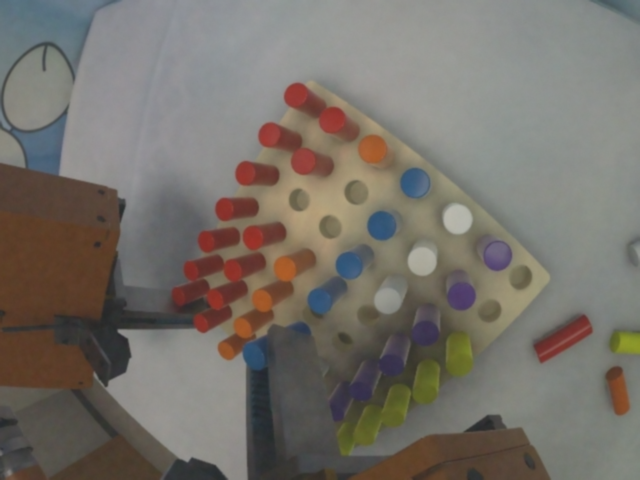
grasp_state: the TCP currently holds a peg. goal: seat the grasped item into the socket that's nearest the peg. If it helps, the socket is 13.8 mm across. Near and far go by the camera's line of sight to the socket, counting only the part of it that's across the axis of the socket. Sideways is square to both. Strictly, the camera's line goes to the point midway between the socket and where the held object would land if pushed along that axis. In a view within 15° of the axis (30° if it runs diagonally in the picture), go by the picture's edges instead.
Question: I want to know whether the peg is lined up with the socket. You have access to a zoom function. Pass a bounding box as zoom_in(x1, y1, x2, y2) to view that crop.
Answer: zoom_in(230, 260, 370, 400)
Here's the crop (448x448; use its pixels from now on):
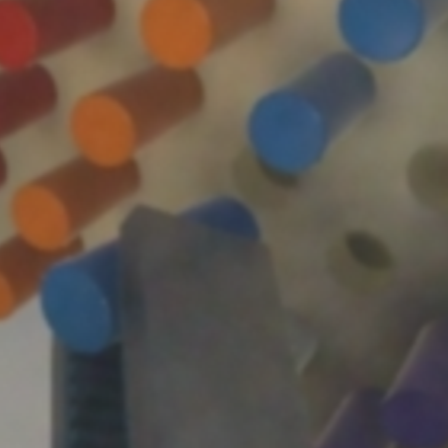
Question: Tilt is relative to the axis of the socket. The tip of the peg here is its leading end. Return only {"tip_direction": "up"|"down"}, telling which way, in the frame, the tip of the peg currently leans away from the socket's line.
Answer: {"tip_direction": "down"}
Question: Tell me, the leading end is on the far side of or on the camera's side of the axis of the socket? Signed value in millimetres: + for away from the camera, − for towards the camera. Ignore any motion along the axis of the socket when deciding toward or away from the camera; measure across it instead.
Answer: -5.0
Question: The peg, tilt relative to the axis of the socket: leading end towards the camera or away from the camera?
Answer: towards
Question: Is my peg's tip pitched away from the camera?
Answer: No.
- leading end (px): (228, 233)
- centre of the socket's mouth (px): (264, 176)
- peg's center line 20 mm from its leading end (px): (158, 268)
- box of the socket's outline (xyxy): [234, 144, 296, 208]
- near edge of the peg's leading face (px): (252, 211)
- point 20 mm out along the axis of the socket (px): (223, 212)
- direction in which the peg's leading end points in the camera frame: [0.51, -0.05, 0.86]
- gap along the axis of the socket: 30.5 mm
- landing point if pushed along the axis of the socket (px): (291, 174)
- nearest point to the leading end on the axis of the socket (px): (198, 234)
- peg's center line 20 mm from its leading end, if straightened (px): (175, 280)
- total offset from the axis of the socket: 6.0 mm
